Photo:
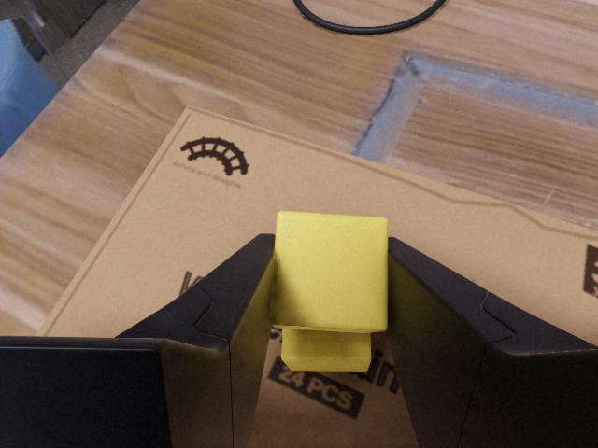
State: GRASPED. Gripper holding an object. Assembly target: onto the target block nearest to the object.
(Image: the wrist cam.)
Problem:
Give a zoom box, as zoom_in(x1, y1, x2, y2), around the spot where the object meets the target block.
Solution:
zoom_in(190, 160, 440, 410)
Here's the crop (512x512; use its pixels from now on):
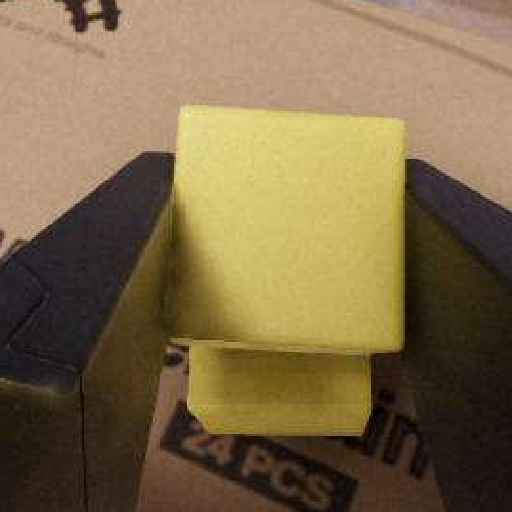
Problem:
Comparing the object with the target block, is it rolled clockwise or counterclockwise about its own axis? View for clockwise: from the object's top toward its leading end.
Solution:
clockwise
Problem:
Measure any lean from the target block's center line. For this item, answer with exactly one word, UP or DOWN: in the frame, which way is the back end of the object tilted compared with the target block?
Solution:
DOWN
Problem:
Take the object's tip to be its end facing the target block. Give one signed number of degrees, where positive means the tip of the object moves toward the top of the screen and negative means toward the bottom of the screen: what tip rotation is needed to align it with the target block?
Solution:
-10
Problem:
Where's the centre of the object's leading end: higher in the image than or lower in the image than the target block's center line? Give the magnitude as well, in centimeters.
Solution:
0.6 cm higher
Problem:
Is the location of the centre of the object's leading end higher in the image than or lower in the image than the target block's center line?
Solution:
higher
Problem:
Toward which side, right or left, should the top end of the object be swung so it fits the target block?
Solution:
left
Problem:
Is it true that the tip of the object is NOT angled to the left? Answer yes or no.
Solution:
no
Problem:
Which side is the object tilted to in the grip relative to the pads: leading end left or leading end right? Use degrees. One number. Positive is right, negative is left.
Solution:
0
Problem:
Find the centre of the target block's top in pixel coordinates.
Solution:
[278, 321]
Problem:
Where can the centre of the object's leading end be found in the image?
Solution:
[268, 252]
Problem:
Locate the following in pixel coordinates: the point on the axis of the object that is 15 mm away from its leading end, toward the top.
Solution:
[279, 236]
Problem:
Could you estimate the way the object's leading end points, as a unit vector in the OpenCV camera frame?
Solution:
[-0.04, 0.26, 0.97]
